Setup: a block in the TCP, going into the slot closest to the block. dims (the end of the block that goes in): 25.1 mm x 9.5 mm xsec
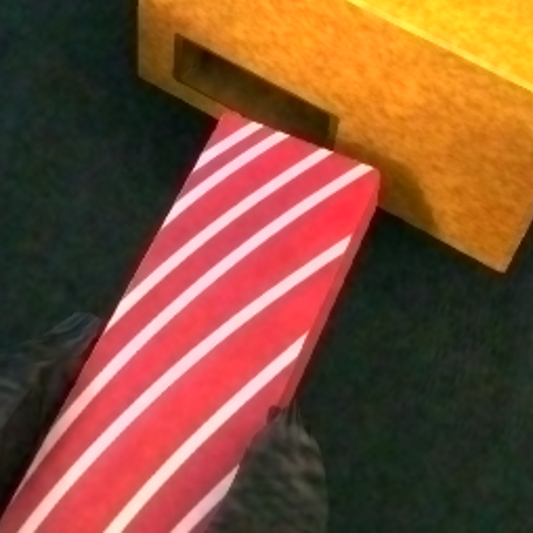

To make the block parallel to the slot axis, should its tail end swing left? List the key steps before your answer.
Leading end at (302, 154)
50 mm back along its center line: (149, 463)
If it were straight, that would be at (106, 432)
The difference has a component of 53.5 px right
At about 8.07 px/mm, that's 53.5 / 8.07 = 6.6 mm
Its tail end leans asin(6.6 / 50) = 8° that way, so its leading end points left
So: yes

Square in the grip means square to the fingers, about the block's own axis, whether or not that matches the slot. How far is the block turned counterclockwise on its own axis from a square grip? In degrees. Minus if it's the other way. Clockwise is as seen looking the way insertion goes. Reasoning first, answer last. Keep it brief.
Across its leading end, its midline runs from (226, 126) to (381, 184)
Square in the fingers, that would run from (226, 129) to (382, 181)
So it's rolled about 3° clockwise
So: -3

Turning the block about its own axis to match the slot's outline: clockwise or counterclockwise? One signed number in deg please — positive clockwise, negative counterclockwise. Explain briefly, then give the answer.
Across its leading end, its midline runs from (226, 126) to (381, 184)
Matched to the slot, that would run from (226, 123) to (381, 187)
So it's rolled about 4° counterclockwise
So: +4

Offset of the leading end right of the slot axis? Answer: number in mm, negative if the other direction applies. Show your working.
Leading end at (302, 154), slot at (252, 97)
Gap along the axis ≈ 6.8 mm
Pushed straight in, it lands at (324, 123)
Its miss has a component of 73.4 px right
Scale that way ≈ 6.5 px/mm
Offset = 73.4 / 6.5 = 11.3 mm
So: +11.3

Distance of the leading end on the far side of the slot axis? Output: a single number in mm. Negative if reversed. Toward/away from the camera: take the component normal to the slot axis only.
-6.2

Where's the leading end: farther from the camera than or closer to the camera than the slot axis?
closer

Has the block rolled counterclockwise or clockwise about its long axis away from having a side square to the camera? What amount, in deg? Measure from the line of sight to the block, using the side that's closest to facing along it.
counterclockwise, 13 degrees
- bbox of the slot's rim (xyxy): [180, 38, 330, 156]
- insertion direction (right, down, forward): [0.52, -0.62, 0.59]
